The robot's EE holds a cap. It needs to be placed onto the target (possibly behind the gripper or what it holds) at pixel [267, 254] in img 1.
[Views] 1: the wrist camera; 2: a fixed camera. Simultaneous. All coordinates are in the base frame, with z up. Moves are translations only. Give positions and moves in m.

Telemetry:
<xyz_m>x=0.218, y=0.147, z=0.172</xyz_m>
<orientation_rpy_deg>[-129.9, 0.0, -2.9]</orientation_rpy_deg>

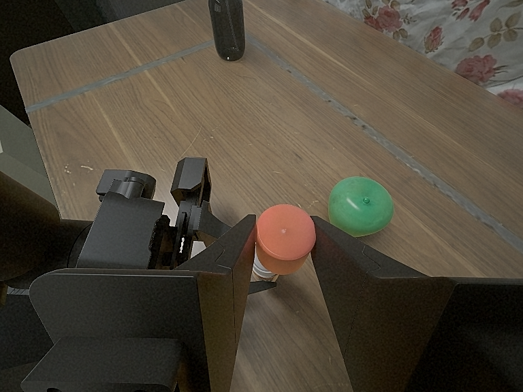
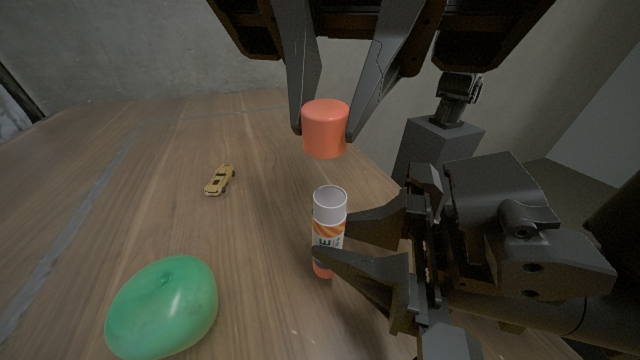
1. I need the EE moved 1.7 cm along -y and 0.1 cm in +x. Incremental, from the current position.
x=0.001, y=-0.017, z=0.000
